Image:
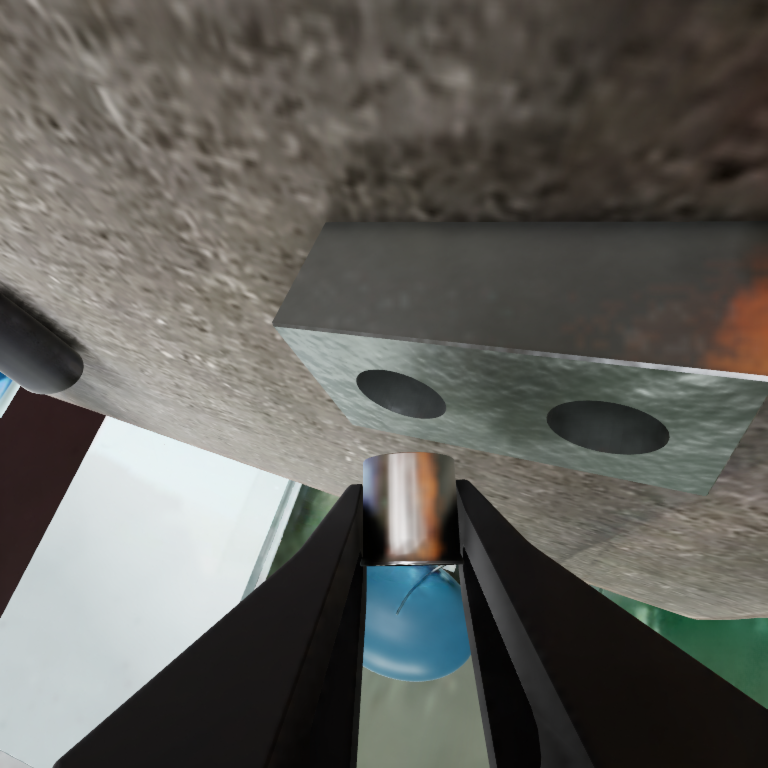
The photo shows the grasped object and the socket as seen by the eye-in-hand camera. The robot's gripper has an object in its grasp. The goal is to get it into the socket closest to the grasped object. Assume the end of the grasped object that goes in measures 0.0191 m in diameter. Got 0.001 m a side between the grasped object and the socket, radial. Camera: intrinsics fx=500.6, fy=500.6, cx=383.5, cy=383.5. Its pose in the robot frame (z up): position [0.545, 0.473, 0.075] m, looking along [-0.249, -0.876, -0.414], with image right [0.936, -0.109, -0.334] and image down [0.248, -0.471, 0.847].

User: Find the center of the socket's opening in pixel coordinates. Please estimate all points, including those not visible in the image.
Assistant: (400, 395)

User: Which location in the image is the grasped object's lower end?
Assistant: (408, 461)

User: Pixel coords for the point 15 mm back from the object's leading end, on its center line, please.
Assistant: (411, 536)

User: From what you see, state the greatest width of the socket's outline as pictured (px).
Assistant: 95

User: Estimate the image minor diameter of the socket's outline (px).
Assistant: 39

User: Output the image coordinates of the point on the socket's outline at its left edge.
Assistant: (356, 379)

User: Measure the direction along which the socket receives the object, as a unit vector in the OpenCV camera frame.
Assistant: [0.33, -0.85, 0.41]

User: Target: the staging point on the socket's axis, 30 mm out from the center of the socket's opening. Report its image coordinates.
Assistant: (351, 525)

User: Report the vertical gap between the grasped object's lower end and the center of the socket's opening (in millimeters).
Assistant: 13.7

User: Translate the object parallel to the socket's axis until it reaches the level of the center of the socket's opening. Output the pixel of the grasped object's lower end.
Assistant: (427, 405)

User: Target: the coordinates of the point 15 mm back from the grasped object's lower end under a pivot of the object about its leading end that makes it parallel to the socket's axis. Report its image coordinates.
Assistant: (384, 531)

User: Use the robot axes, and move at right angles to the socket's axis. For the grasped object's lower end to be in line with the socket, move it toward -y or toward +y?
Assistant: +y

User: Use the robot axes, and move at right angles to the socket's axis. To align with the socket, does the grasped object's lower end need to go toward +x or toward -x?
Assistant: -x

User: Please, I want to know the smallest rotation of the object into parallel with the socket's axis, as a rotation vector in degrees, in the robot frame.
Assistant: [-8, -20, 0]

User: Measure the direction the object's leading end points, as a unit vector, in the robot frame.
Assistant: [-0.34, 0.14, -0.93]

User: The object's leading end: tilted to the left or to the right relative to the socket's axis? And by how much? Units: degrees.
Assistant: 21 degrees left

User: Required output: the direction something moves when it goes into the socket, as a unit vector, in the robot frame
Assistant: [0.00, 0.00, -1.00]

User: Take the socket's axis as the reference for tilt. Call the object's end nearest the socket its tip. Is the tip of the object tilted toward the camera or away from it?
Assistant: toward

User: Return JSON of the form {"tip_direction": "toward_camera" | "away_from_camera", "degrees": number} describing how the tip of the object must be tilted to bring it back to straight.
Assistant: {"tip_direction": "away_from_camera", "degrees": 4}

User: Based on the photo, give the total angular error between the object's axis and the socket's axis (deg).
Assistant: 21
